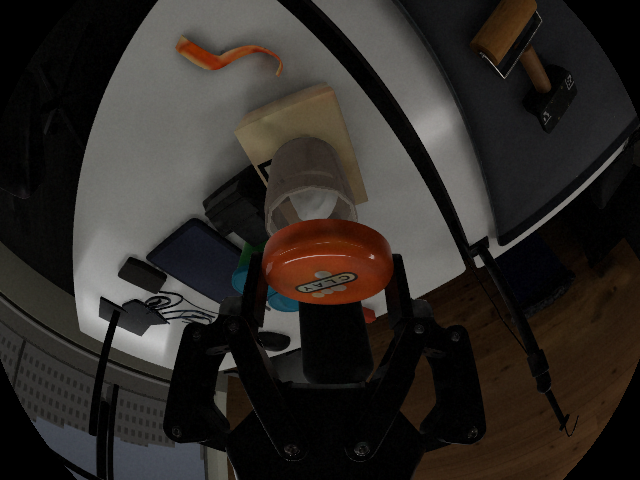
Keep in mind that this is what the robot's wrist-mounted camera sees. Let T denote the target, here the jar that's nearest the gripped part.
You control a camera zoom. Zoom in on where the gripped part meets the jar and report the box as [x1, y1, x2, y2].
[230, 70, 440, 280]
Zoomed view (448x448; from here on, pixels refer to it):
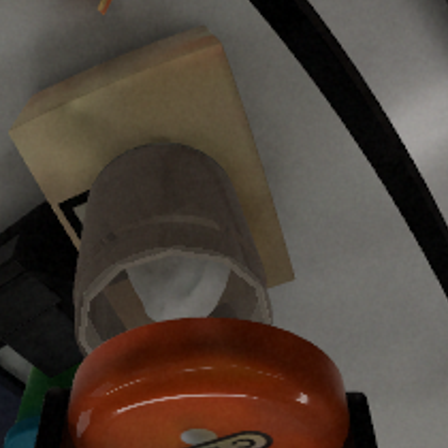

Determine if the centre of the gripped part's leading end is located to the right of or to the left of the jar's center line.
Right

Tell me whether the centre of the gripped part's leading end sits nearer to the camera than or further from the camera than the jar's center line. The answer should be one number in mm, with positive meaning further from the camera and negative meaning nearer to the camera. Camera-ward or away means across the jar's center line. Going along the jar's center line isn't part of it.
-9

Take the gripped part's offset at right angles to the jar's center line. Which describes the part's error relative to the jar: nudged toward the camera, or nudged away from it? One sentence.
It's nudged toward the camera.

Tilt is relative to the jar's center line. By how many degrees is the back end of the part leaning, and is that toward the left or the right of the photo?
8°, toward the left.

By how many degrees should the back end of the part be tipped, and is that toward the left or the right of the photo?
8°, toward the right.

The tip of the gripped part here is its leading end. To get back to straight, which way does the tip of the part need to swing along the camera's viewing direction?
Away from the camera

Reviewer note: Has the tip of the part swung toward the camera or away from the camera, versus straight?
The tip has swung 8° toward the camera.

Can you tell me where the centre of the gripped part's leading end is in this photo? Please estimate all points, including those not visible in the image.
(208,404)

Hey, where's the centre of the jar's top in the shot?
(175,331)

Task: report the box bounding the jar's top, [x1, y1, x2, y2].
[80, 251, 269, 394]

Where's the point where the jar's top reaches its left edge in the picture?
(81,344)

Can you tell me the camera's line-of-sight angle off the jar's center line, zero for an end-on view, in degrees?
42°

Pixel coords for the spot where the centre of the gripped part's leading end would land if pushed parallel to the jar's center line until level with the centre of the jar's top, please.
(193,308)
